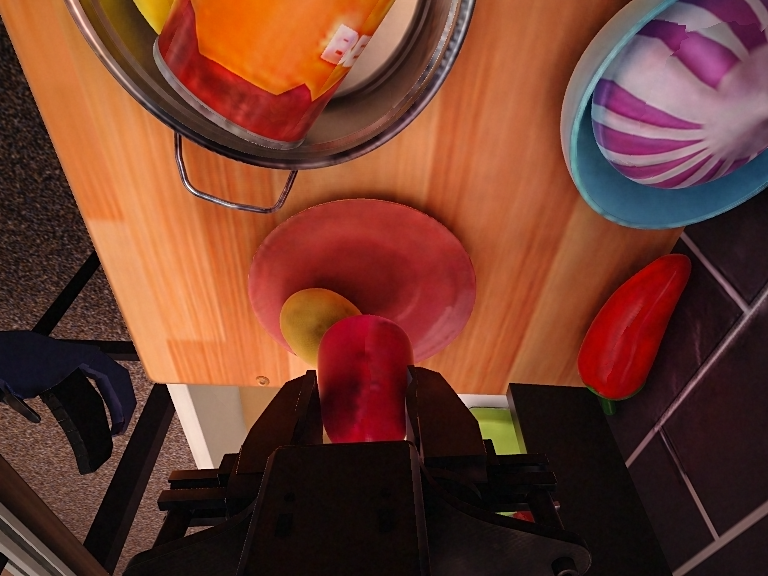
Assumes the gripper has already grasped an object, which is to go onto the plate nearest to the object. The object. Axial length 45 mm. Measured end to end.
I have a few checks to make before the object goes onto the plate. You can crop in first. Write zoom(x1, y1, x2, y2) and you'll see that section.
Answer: zoom(130, 196, 510, 576)
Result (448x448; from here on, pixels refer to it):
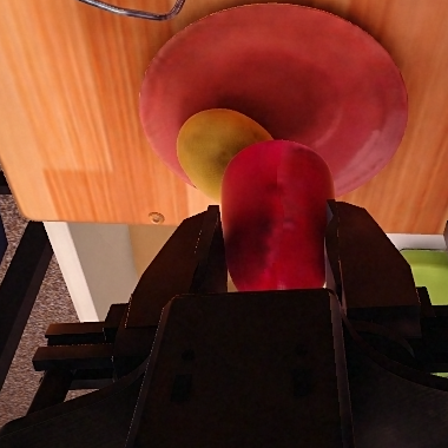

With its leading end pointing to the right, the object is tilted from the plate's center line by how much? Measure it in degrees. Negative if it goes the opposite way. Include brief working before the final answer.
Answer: Leading end at (280, 183)
30 mm back along its center line: (280, 258)
If it were straight, that would be at (278, 260)
The difference has a component of 2.1 px to the right
At about 3.42 px/mm, that's 2.1 / 3.42 = 0.6 mm
Its rear end leans asin(0.6 / 30) = 1° that way, so its leading end points to the left
So: -1

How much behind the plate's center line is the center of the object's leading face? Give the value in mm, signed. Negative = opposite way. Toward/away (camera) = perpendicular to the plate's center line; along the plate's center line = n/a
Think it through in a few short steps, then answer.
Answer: Leading end at (280, 183), plate at (274, 117)
Gap along the axis ≈ 28.1 mm
Pushed straight on, it lands at (281, 126)
Its miss has a component of 8.2 px away from the viewer
Scale that way ≈ 2.0 px/mm
Offset = 8.2 / 2.0 = 4.1 mm
So: +4.1
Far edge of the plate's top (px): (272, 194)
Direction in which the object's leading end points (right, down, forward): [-0.03, -0.63, 0.77]
